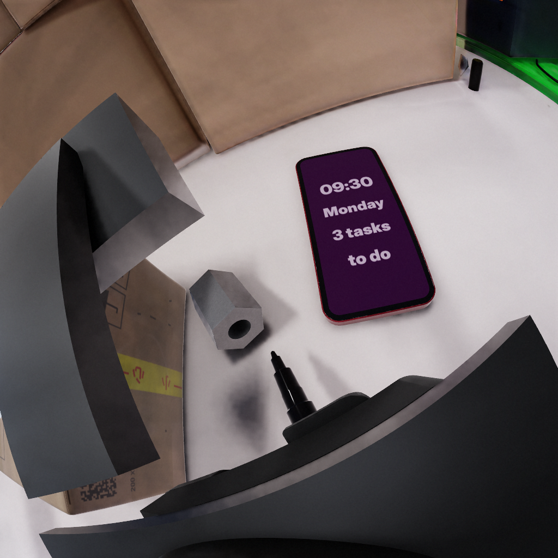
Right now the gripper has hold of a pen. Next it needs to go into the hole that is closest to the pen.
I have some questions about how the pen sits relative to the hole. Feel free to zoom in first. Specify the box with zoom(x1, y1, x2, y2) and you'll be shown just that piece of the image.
zoom(190, 270, 340, 420)
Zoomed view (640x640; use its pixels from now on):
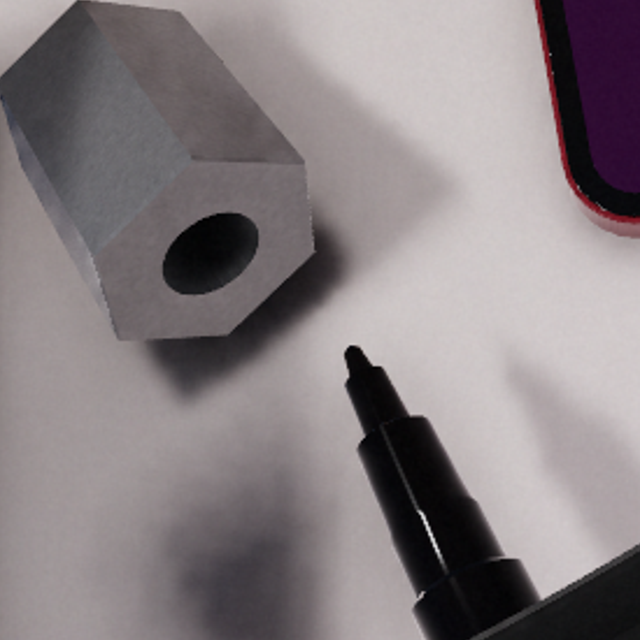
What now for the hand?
Swing the pen's rear end 10.8° to the right and 2.2° toward the viewer, pivoting on its leading end. Move the pen 7.6 mm to the left and 5.6 mm toward the viewer. Then slide it straight in.
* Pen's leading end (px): (349, 345)
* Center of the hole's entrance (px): (211, 254)
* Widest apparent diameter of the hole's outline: 107 px
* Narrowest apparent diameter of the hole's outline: 69 px
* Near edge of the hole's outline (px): (189, 226)
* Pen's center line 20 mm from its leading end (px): (409, 471)
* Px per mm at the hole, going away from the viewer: 4.7
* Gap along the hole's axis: 21.5 mm
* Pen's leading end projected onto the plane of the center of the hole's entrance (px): (270, 243)
